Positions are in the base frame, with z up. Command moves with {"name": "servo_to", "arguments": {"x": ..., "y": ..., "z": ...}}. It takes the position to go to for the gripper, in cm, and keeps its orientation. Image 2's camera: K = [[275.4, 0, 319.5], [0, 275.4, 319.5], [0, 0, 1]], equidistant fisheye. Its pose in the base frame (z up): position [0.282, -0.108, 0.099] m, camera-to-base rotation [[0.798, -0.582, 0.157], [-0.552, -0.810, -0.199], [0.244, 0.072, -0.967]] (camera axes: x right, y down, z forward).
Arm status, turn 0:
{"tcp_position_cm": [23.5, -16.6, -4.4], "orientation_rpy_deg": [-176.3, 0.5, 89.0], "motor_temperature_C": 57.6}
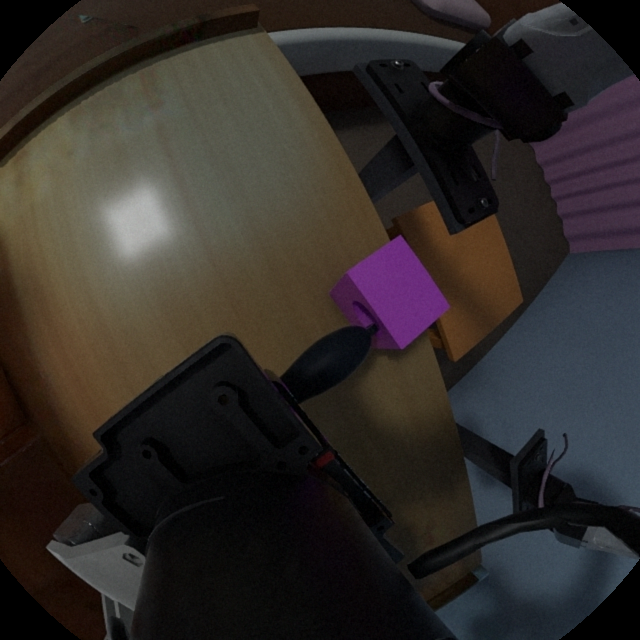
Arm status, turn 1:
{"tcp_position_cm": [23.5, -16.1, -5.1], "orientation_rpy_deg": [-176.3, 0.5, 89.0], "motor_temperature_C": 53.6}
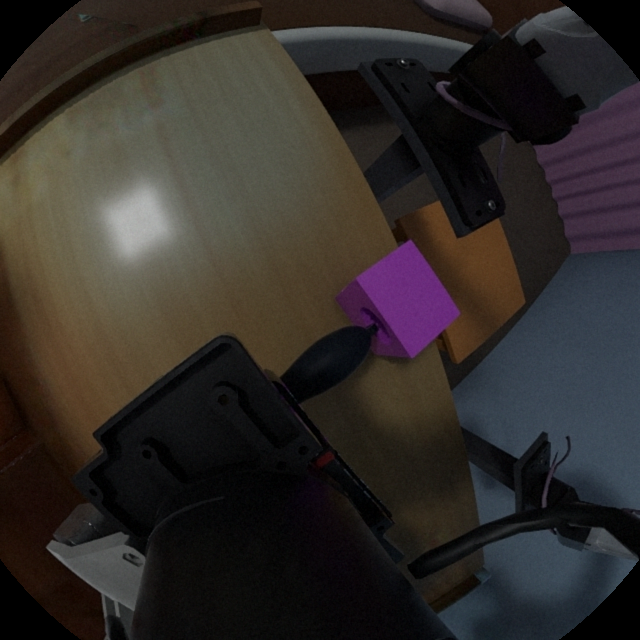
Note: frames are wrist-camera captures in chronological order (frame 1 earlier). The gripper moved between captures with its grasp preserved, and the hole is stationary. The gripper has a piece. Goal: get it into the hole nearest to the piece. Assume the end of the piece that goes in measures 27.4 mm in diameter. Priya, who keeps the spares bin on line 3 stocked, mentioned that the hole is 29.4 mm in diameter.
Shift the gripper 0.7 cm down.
{"name": "servo_to", "arguments": {"x": 23.5, "y": -16.1, "z": -5.8}}
